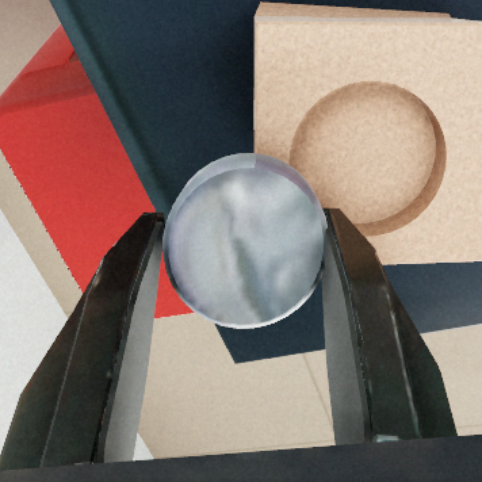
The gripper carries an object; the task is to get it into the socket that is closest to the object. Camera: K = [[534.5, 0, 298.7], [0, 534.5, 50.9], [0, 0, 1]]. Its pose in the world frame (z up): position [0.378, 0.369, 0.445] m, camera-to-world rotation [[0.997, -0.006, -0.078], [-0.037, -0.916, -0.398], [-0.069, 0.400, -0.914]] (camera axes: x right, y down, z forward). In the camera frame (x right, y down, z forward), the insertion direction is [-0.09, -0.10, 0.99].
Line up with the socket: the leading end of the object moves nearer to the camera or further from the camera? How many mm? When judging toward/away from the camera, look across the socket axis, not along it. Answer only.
5.6 mm nearer
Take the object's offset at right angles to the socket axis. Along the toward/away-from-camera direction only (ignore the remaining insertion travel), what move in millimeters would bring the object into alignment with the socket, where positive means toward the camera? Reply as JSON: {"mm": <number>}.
{"mm": 5.6}
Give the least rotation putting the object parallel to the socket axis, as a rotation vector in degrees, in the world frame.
[8, 0, -1]
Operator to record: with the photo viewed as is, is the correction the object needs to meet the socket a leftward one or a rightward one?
Rightward
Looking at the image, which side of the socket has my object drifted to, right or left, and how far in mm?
Left, 33.6 mm
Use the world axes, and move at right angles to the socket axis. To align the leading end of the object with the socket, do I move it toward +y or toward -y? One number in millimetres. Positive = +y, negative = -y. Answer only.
12.2
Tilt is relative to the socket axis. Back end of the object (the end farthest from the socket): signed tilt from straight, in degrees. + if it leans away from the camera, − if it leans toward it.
-8°
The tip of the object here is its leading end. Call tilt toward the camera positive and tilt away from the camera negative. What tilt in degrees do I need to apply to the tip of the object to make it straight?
+8°
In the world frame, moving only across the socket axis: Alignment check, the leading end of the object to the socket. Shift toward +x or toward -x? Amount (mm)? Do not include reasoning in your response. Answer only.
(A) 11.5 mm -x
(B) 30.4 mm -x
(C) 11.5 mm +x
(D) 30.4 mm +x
D
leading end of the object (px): (247, 228)
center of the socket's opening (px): (369, 160)
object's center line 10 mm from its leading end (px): (247, 241)
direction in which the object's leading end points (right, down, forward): [-0.09, 0.04, 1.00]
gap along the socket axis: 3.9 mm
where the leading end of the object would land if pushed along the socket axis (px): (247, 221)
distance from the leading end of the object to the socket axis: 34.1 mm
